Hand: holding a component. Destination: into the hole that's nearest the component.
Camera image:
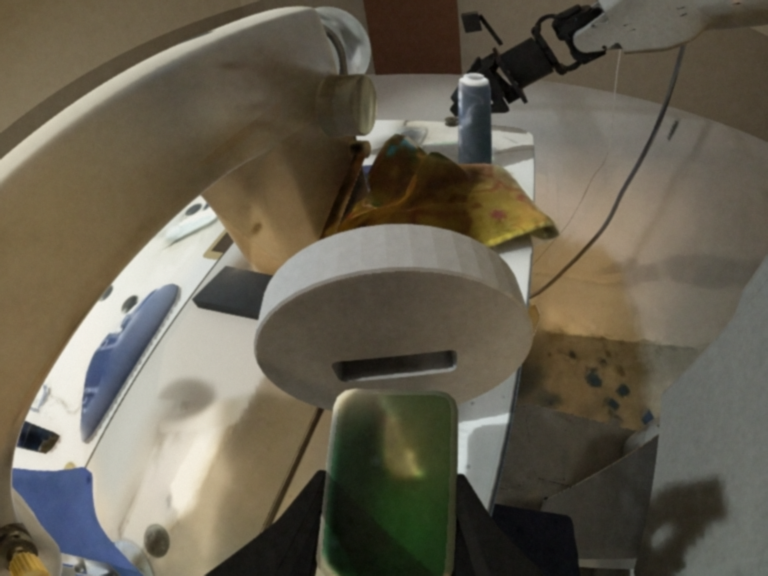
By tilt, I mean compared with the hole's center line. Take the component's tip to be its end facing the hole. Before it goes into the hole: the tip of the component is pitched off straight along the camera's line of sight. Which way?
Toward the lens
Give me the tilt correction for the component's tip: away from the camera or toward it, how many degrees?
Away from the camera, 7°
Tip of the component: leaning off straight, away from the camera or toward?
Toward
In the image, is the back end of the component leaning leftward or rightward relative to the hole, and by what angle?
Leftward, 7°
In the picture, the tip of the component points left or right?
right
